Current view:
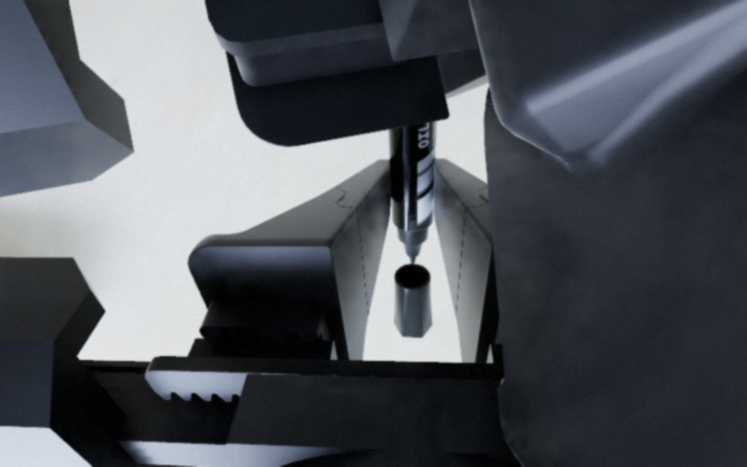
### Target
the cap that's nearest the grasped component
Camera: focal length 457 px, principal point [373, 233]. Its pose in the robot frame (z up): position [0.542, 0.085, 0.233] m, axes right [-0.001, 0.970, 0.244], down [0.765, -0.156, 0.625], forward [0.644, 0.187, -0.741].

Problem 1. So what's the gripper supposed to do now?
It's lined up and straight, so guide it straight in.
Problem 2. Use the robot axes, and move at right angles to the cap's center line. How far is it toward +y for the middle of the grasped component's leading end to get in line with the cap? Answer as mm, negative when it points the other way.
0.2
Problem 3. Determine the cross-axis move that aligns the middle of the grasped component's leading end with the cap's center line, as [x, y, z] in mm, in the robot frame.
[0.0, 0.2, -1.6]
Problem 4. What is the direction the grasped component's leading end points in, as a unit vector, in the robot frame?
[1.00, 0.07, -0.02]
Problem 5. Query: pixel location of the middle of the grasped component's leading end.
[412, 263]
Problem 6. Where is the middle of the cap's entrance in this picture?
[412, 276]
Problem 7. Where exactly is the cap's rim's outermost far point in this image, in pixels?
[412, 265]
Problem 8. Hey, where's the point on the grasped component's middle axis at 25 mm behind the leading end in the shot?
[412, 213]
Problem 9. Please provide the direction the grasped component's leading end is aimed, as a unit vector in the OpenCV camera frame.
[0.06, 0.74, 0.67]
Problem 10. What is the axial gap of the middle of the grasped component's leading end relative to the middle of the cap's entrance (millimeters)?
8.7 mm
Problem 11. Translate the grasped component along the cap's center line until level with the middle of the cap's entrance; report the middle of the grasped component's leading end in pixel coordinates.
[413, 279]
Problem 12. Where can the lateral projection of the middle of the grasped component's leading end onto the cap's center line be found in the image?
[412, 260]
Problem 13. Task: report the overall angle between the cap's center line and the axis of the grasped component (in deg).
1.2 degrees
